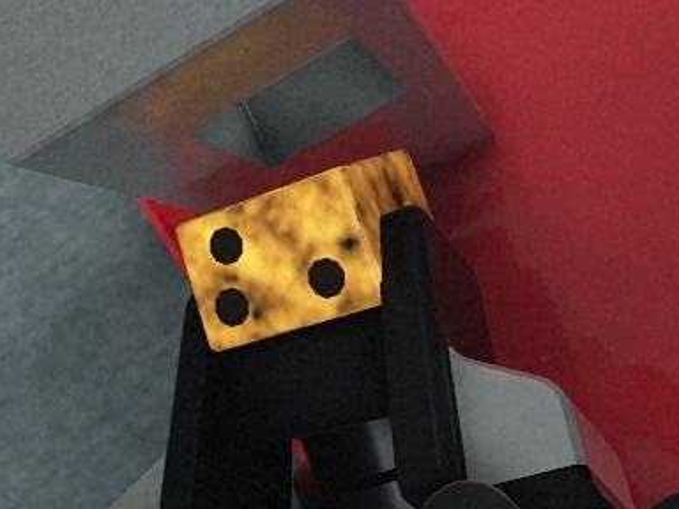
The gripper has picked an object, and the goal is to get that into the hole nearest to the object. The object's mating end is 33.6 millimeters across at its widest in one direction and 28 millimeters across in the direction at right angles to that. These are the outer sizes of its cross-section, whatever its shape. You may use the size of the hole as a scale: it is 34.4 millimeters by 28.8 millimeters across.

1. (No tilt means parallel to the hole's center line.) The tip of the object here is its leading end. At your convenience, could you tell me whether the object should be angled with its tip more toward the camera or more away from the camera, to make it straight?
Away
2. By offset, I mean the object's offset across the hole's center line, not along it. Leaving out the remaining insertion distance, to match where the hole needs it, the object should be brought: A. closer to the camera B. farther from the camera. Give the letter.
A
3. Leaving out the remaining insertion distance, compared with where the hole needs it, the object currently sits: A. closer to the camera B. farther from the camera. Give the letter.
B
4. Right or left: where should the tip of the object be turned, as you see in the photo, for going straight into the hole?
left
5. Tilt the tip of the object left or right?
Left
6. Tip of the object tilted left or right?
Right
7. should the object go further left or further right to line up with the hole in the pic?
further right
